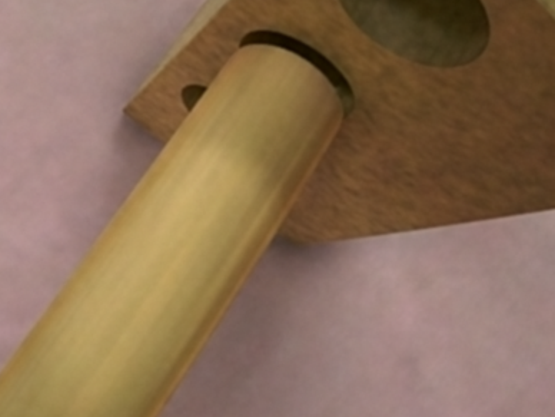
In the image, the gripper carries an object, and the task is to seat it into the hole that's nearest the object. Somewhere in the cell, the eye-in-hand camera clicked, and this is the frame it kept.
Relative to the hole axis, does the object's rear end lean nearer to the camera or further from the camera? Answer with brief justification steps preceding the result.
If it were straight, the object would be seen about 63° from end-on
It's seen about 57° from end-on
Its rear end leans 63 - 57 = 6° nearer to the camera, so its leading end points further from the camera
So: Nearer
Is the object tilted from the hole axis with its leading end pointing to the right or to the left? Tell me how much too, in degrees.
0 degrees
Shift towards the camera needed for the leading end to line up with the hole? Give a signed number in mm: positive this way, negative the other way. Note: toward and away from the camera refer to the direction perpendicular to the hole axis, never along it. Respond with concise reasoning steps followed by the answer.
Leading end at (287, 88), hole at (295, 77)
Gap along the axis ≈ 3.2 mm
Pushed straight in, it lands at (295, 76)
Its miss has a component of 0.0 px further from the camera
Scale that way ≈ 2.35 px/mm
Offset = 0.0 / 2.35 = 0.0 mm
So: 0.0
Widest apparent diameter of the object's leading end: 129 px
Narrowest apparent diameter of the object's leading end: 69 px
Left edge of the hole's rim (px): (240, 40)
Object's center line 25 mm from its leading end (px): (223, 185)
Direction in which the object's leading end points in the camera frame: [0.55, -0.74, 0.38]
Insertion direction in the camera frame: [0.56, -0.78, 0.29]
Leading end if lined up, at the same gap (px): (288, 89)
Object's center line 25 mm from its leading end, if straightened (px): (220, 189)
